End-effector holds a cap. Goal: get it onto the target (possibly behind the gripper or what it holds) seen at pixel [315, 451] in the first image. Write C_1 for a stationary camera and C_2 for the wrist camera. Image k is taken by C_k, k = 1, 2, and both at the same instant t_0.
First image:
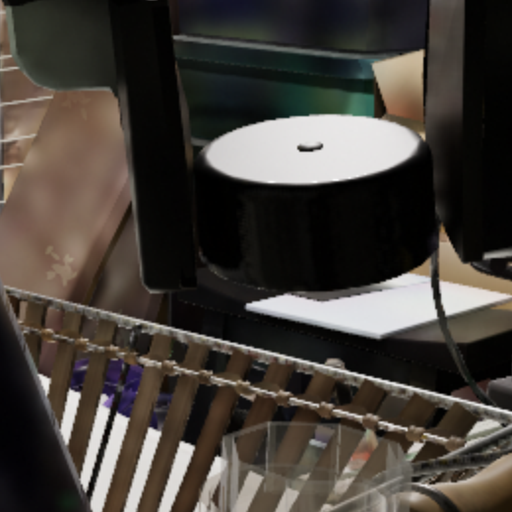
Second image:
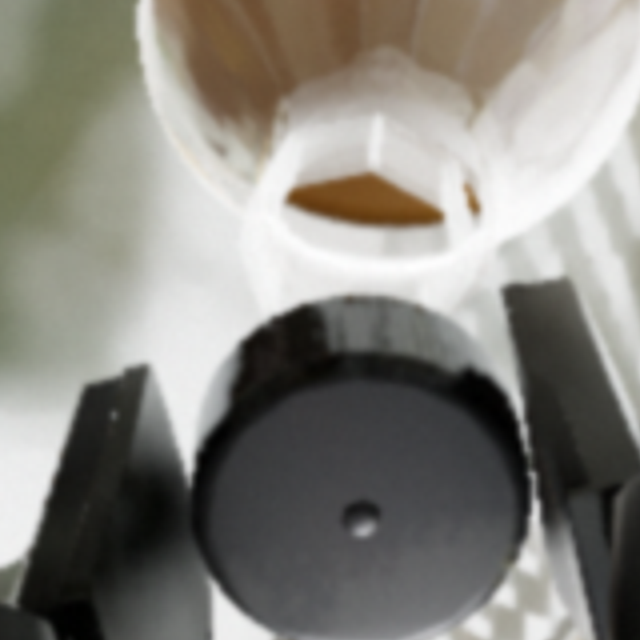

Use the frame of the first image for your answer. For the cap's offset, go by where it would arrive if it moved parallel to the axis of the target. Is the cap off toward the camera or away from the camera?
away from the camera
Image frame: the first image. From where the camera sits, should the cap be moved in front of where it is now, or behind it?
in front
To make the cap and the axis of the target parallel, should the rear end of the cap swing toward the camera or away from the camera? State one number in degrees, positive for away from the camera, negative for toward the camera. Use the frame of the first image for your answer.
+10.3
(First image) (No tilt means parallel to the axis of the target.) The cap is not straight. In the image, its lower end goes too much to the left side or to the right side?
right
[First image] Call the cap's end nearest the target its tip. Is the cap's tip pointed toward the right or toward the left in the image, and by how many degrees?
Toward the right, 4.9°
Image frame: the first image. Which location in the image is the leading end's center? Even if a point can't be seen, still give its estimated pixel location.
(316, 245)
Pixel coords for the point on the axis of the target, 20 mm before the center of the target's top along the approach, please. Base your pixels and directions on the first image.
(323, 302)
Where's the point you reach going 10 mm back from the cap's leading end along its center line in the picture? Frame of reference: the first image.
(313, 172)
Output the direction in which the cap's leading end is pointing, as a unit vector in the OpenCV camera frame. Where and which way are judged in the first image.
[0.12, 0.92, 0.36]
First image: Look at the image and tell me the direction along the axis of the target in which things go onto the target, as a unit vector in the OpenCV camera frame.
[0.00, 0.98, 0.22]
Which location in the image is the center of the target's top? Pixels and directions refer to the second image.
(356, 262)
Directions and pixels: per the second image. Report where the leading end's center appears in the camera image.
(357, 444)
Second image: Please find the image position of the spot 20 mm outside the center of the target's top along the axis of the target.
(344, 377)
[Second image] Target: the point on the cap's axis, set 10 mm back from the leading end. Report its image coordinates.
(358, 499)
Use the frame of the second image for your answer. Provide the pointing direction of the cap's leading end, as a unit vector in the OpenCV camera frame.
[0.03, -0.42, 0.91]
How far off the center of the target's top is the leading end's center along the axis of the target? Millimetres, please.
26.7 mm
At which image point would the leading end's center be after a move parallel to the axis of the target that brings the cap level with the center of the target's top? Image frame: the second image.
(371, 283)
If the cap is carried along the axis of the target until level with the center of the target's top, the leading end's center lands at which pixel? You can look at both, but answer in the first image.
(305, 443)
